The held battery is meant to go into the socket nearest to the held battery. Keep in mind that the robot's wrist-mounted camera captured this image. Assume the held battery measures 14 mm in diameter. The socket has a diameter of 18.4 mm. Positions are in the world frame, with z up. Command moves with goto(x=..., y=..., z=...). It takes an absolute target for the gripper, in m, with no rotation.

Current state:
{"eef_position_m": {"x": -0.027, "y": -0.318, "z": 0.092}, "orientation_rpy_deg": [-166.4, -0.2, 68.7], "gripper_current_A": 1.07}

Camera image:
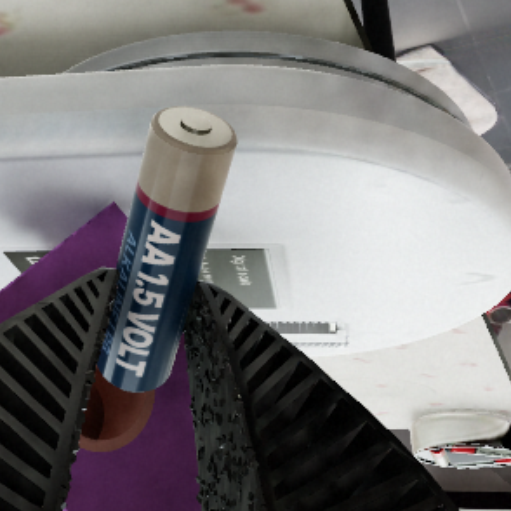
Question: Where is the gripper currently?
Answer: {"x": -0.027, "y": -0.318, "z": 0.092}
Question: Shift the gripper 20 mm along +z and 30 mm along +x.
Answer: goto(x=0.003, y=-0.318, z=0.112)
